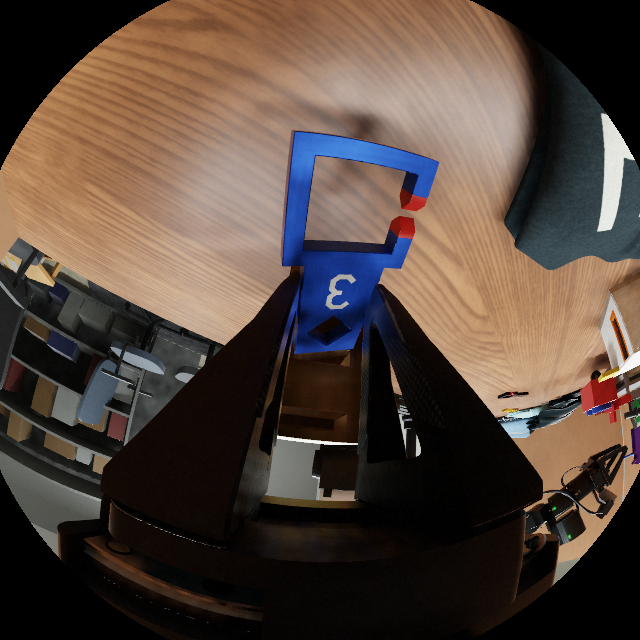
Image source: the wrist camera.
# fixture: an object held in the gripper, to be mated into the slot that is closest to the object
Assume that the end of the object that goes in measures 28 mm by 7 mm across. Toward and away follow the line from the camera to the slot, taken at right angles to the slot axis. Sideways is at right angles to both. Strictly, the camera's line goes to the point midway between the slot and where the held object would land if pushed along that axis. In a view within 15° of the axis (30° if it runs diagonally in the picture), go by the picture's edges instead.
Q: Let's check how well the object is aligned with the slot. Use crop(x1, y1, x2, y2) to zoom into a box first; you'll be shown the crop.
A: crop(200, 100, 530, 430)
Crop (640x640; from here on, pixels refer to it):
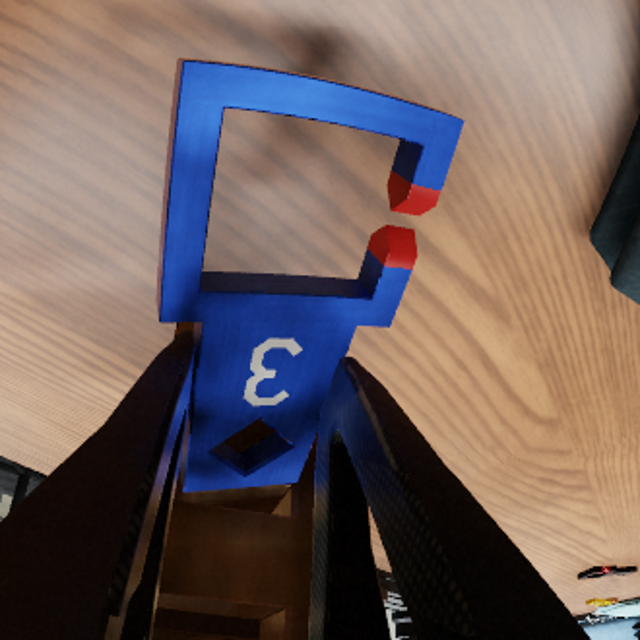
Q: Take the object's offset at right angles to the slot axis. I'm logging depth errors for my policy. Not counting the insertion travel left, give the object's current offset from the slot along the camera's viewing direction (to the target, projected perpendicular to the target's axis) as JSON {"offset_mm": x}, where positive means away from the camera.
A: {"offset_mm": 3.4}
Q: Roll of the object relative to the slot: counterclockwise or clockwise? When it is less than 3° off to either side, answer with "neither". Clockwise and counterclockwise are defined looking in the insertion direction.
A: Counterclockwise
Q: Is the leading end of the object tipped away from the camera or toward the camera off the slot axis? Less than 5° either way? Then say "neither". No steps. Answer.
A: Toward
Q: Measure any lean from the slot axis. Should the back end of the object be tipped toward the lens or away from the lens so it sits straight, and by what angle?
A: Toward the lens, 13°
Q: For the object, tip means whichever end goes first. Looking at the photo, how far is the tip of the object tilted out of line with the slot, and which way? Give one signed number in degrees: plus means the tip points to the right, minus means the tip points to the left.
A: 6°
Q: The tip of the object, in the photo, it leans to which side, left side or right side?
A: right
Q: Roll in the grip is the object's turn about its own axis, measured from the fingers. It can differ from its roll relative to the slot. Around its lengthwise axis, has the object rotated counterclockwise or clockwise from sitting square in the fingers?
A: Counterclockwise
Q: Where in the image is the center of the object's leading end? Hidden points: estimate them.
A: (239, 476)
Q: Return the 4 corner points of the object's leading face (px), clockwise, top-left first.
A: (179, 469), (289, 461), (297, 483), (183, 493)
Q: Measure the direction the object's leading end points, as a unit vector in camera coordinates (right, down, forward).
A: [-0.14, 0.69, 0.71]
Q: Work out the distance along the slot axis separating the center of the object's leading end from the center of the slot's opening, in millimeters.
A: 2.5 mm
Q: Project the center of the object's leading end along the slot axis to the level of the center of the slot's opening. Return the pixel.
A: (237, 480)
